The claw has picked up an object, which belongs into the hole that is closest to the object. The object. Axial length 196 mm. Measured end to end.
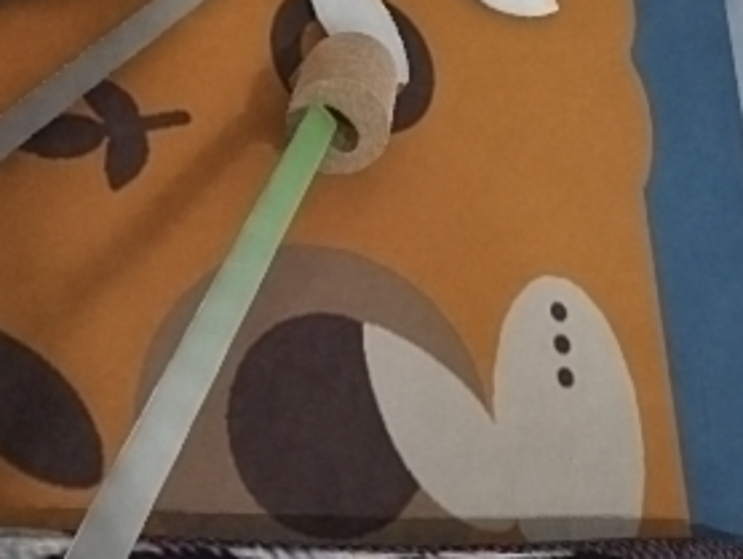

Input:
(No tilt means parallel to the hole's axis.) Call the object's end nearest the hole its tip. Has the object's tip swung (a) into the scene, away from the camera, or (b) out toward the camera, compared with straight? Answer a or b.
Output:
b
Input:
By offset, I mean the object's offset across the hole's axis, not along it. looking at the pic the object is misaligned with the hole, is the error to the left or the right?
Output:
to the left
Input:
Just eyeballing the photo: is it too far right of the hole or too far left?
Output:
It's too far left.
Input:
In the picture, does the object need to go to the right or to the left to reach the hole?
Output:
It needs to go to the right.
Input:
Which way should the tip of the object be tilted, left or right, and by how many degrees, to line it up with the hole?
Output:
Left, 5 degrees
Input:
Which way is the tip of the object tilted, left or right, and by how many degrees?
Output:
Right, 5 degrees
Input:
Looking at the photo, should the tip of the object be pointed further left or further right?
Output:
It should be pointed further left.
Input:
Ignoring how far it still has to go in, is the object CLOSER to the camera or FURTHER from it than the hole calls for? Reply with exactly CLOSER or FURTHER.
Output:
CLOSER
